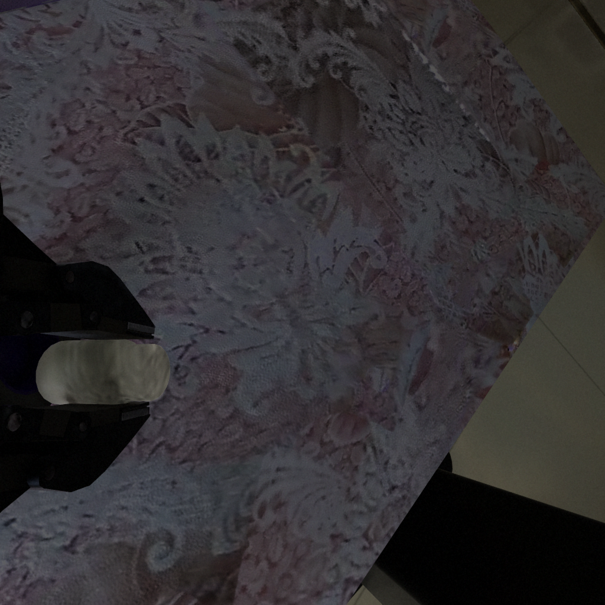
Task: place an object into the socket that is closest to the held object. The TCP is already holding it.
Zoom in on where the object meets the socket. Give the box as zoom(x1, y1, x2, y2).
zoom(0, 240, 260, 500)
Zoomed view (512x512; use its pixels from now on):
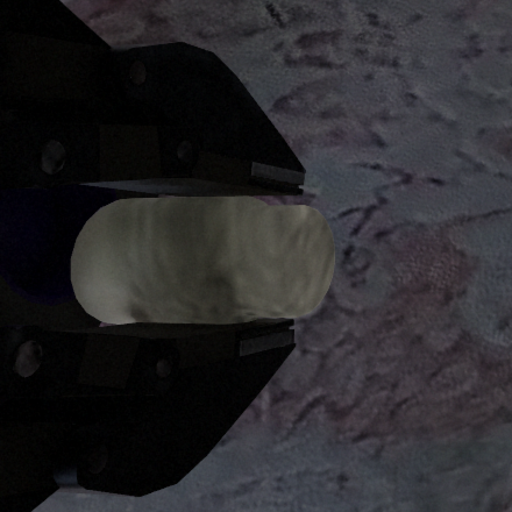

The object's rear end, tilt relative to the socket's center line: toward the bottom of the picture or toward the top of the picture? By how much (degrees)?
down, 1°

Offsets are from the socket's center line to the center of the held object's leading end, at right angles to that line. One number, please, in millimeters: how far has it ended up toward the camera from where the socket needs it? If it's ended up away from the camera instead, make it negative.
-11.6 mm

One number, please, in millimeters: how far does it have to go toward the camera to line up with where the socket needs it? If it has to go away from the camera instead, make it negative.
+11.6 mm

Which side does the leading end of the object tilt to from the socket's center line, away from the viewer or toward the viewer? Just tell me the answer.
away

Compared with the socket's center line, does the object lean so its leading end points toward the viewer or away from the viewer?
away
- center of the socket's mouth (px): (61, 222)
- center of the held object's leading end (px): (120, 260)
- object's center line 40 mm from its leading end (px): (290, 260)
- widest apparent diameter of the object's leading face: 127 px
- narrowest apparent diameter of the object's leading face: 98 px
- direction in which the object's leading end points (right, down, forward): [-0.98, 0.04, 0.21]
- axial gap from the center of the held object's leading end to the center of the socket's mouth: 3.9 mm
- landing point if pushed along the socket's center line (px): (102, 260)
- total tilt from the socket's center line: 7°
